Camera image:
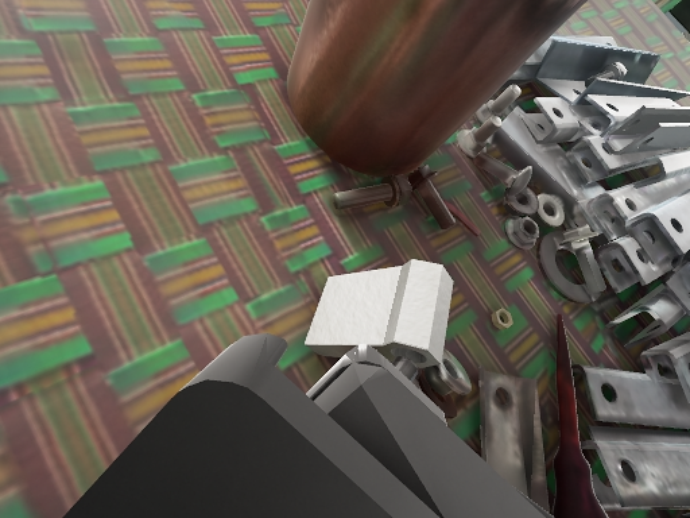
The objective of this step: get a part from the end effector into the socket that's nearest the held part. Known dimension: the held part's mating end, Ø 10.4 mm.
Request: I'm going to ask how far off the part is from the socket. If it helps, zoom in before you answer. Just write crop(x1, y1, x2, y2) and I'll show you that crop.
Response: crop(330, 270, 470, 410)
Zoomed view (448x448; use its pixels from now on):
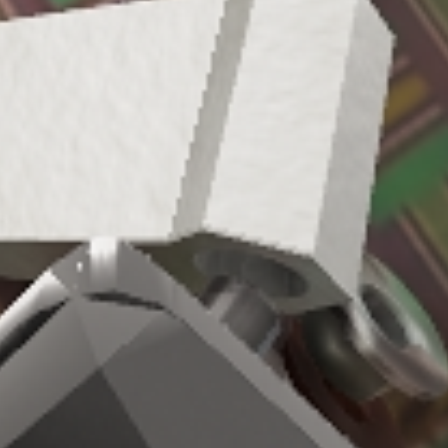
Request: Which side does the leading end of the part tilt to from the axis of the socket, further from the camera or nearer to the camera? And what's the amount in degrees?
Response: further, 2.6°
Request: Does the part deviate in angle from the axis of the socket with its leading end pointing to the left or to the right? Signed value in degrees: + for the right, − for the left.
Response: 21.4
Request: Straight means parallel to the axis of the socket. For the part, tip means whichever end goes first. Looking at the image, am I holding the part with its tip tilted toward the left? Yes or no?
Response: No
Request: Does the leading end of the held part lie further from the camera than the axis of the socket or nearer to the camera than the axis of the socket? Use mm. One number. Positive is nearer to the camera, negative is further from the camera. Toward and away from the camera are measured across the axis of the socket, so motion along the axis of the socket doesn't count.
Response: -1.7
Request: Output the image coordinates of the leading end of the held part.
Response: [249, 296]
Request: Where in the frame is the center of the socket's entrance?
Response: [250, 274]
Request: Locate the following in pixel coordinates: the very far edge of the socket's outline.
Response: [246, 293]
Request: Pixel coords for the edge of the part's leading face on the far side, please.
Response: [246, 311]
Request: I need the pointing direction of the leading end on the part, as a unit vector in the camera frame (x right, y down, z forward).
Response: [0.61, -0.66, 0.43]
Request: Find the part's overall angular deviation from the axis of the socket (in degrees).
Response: 21.5°
